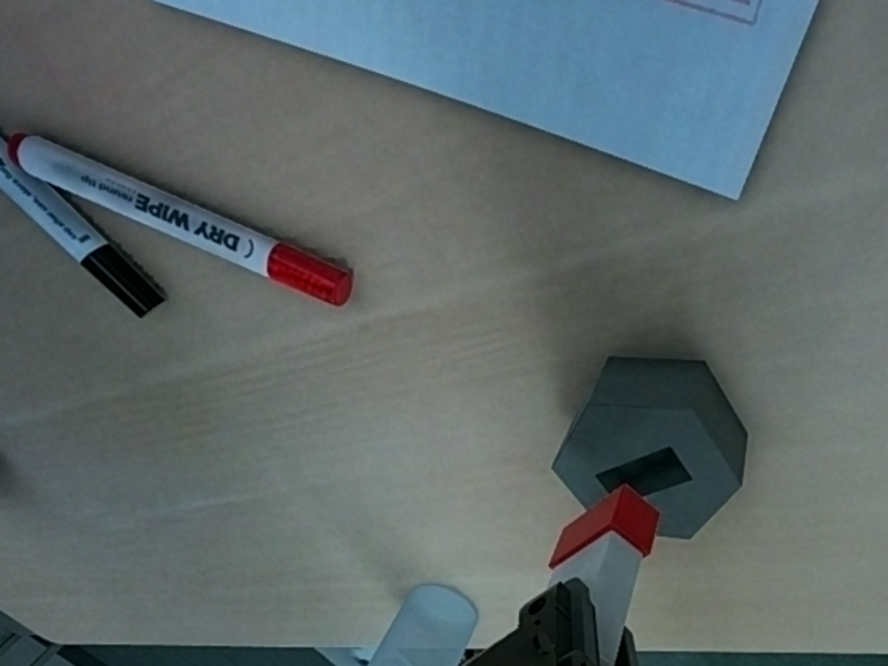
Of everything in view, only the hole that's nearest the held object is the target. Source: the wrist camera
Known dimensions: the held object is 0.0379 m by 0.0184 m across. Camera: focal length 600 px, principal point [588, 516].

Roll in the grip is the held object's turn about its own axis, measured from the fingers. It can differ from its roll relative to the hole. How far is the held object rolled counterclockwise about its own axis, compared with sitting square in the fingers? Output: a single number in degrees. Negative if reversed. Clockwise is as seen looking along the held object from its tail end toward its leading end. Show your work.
Across its leading end, its midline runs from [592, 506] to [627, 534]
Square in the fingers, that would run from [595, 504] to [624, 536]
So it's rolled about 12° counterclockwise
Answer: 12
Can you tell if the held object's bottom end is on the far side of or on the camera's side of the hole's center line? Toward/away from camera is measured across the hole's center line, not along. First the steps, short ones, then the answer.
Leading end at [610, 520], hole at [642, 477]
Gap along the axis ≈ 38.3 mm
Pushed straight in, it lands at [630, 457]
Its miss has a component of 15.6 px towards the camera
Scale that way ≈ 1.76 px/mm
Offset = 15.6 / 1.76 = 8.9 mm
Answer: camera's side
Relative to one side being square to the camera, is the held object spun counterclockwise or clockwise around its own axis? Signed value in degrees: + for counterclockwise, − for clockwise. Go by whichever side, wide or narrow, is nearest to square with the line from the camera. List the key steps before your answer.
Across its leading end, its midline runs from [592, 506] to [627, 534]
Square to the camera, that would run from [587, 513] to [633, 528]
So it's rolled about 28° clockwise
Answer: -28
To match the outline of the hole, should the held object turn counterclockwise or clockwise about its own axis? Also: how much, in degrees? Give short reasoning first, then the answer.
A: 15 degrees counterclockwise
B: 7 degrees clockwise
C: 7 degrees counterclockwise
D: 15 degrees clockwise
Across its leading end, its midline runs from [592, 506] to [627, 534]
Matched to the hole, that would run from [596, 503] to [623, 536]
So it's rolled about 15° counterclockwise
Answer: D
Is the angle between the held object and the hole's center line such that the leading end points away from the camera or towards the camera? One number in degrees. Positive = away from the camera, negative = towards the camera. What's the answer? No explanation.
1
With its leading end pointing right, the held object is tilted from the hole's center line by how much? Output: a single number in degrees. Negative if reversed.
0
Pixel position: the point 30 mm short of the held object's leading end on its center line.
[590, 580]
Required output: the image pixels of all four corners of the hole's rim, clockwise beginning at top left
[594, 475], [670, 445], [693, 479], [617, 505]
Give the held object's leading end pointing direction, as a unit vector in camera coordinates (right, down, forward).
[0.25, -0.68, 0.69]
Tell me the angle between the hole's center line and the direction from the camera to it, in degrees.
42 degrees
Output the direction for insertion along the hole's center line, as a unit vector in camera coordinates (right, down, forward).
[0.25, -0.69, 0.68]
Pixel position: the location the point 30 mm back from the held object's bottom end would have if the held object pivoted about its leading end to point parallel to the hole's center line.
[590, 581]
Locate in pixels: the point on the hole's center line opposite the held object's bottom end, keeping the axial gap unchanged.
[624, 541]
